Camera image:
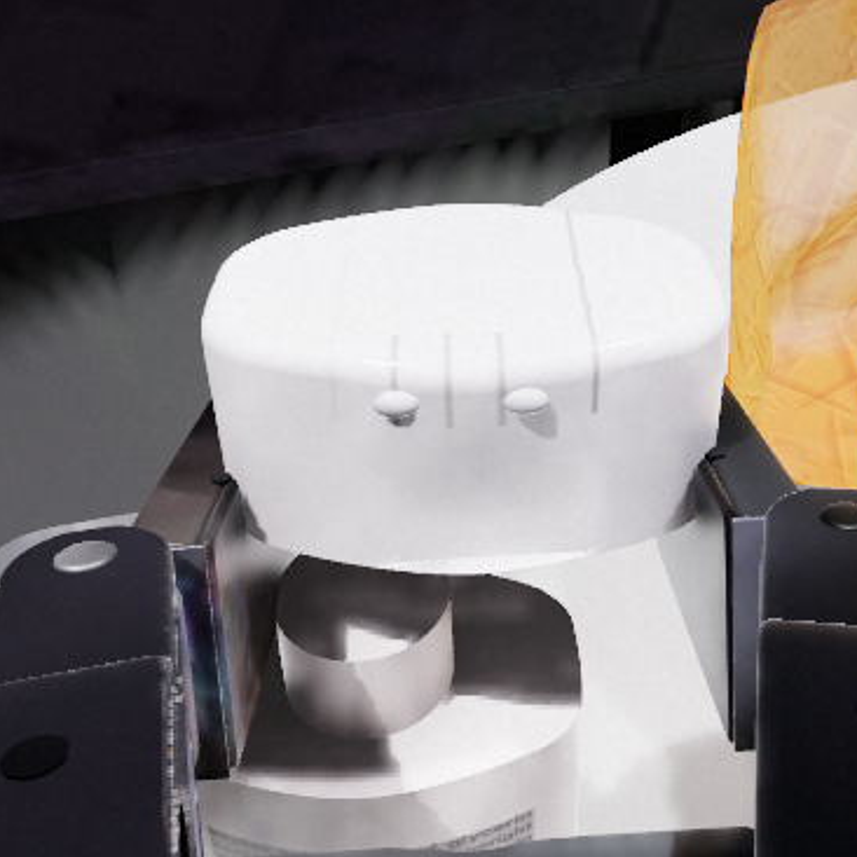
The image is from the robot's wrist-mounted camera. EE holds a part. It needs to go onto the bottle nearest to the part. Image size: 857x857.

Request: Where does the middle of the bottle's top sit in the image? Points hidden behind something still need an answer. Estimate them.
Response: (361, 590)

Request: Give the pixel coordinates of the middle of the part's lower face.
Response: (472, 463)

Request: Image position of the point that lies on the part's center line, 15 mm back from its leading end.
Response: (468, 332)

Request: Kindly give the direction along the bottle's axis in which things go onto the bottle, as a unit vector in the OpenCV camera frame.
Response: [0.01, 0.86, 0.51]

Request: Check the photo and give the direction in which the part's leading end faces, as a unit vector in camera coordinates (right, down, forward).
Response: [0.00, 0.88, 0.47]

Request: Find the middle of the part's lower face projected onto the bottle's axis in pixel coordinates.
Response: (350, 481)

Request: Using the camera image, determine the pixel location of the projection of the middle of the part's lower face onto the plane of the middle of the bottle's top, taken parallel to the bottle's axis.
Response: (475, 571)

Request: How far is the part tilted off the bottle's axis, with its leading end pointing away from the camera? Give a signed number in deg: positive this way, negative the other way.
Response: -3

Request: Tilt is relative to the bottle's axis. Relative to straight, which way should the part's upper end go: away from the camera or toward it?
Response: Its upper end should go toward the camera.

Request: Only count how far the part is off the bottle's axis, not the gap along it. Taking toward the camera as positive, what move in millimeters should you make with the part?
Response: 1 mm

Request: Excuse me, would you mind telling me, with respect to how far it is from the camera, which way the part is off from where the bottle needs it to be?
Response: Too far from the camera
